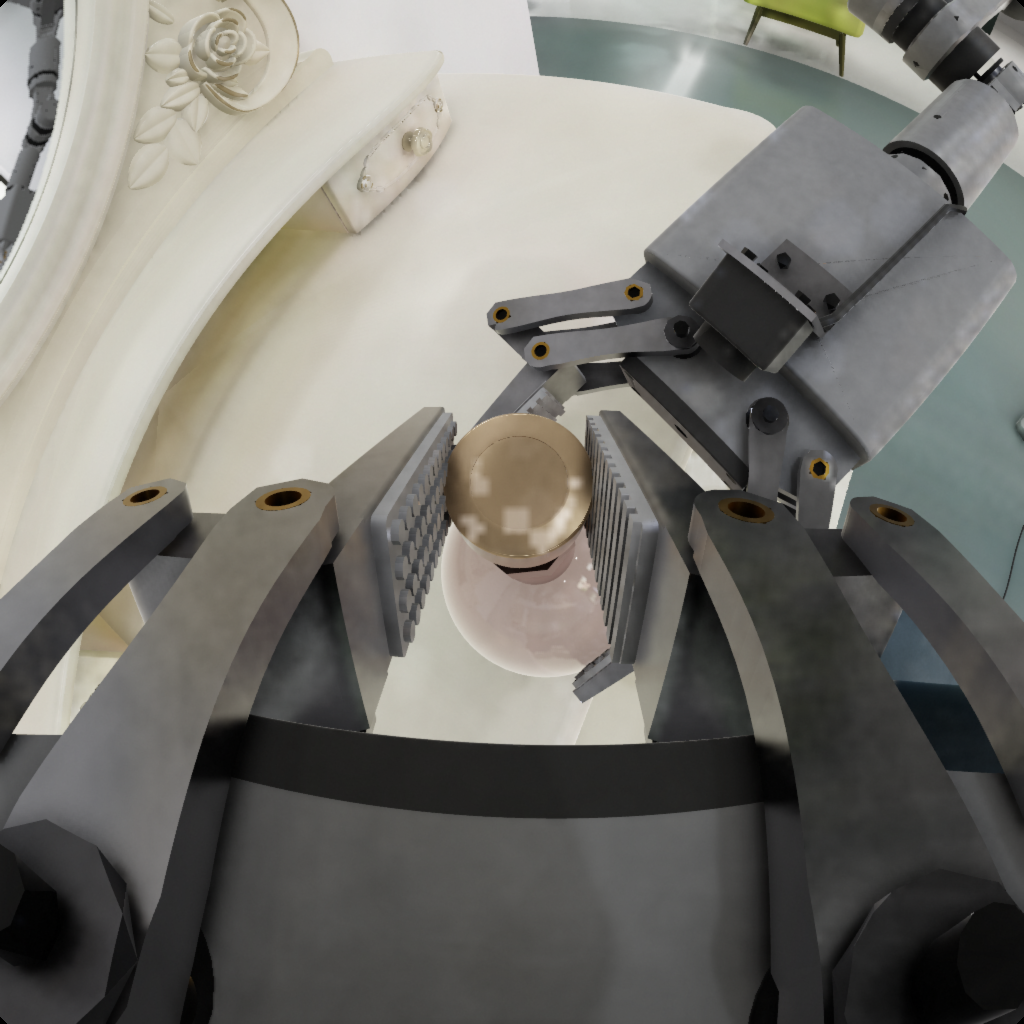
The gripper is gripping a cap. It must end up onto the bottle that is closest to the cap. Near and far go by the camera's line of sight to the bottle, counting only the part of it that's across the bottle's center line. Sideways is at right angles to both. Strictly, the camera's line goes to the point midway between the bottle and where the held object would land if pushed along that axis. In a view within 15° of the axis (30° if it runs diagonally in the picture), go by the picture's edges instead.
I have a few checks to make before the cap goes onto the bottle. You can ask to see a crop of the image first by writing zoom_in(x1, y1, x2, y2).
zoom_in(400, 420, 650, 670)
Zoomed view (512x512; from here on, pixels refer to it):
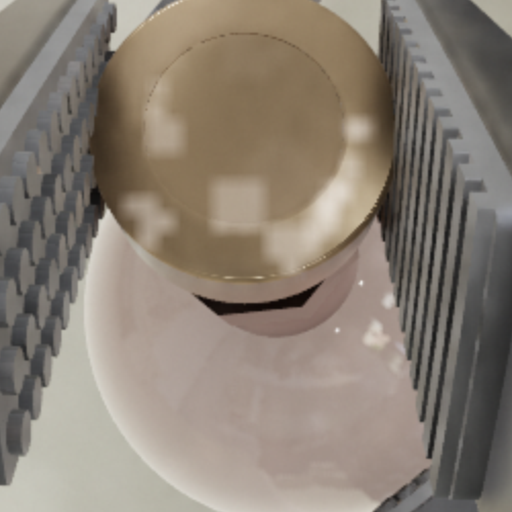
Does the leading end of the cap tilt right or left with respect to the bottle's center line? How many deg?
6° left
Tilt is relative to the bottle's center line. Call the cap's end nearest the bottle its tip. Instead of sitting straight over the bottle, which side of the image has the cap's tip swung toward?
Left
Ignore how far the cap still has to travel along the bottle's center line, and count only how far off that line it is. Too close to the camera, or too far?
Too far.
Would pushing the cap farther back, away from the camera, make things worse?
Yes
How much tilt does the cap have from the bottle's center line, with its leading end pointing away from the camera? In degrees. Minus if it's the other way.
4
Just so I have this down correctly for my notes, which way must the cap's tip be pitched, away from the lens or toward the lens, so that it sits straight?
Toward
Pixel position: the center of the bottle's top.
[252, 210]
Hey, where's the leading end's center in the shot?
[245, 166]
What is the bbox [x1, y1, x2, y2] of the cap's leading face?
[108, 38, 383, 304]
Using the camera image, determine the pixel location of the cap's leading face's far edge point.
[183, 53]
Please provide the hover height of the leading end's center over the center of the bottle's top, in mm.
5.0
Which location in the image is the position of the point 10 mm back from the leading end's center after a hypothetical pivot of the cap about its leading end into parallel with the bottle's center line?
[231, 139]
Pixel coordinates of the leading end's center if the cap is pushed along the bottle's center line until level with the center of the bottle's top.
[251, 179]
